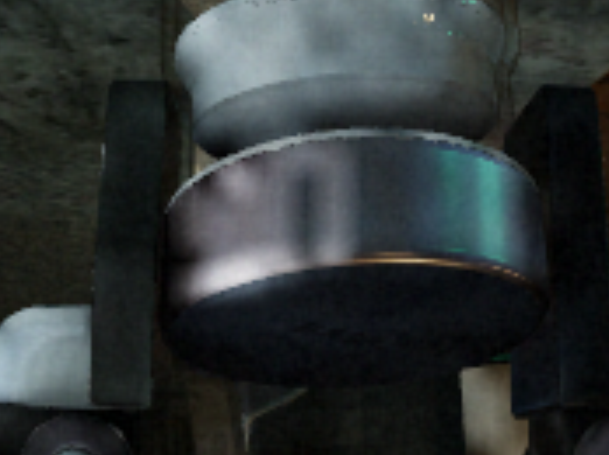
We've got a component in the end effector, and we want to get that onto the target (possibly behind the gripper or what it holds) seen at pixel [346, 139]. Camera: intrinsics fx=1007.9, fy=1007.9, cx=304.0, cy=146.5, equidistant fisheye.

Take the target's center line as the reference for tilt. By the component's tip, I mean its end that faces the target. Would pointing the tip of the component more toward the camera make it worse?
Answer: No
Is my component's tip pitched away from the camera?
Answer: Yes.
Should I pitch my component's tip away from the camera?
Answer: No.
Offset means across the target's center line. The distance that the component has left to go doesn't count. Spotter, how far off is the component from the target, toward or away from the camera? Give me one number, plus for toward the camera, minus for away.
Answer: -3.1 mm
